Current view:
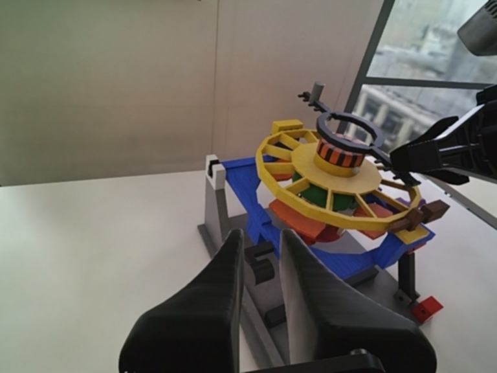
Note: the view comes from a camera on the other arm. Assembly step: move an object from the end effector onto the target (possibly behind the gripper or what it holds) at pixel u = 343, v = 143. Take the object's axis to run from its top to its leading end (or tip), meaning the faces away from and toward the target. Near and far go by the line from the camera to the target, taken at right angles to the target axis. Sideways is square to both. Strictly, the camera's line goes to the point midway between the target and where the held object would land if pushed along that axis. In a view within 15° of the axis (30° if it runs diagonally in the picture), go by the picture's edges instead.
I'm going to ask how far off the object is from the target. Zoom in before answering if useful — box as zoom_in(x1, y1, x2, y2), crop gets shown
zoom_in(240, 30, 470, 260)
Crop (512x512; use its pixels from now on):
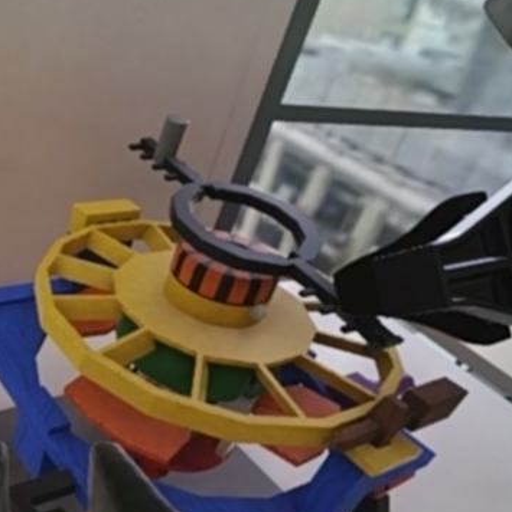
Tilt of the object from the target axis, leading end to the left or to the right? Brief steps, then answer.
Leading end at (240, 230)
30 mm back along its center line: (263, 184)
If it were straight, that would be at (260, 181)
The difference has a component of 4.4 px to the right
At about 1.89 px/mm, that's 4.4 / 1.89 = 2.3 mm
Its top leans asin(2.3 / 30) = 4° that way, so its leading end points to the left
So: Left
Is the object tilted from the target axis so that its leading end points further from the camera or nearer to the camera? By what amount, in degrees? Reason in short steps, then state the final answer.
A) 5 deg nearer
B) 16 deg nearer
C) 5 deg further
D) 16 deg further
If it were straight, the object would be seen about 69° from end-on
It's seen about 64° from end-on
Its top leans 69 - 64 = 5° nearer to the camera, so its leading end points further from the camera
So: C
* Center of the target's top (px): (231, 252)
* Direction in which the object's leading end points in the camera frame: [-0.15, 0.71, 0.69]
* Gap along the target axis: 15.0 mm
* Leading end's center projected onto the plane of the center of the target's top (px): (231, 253)
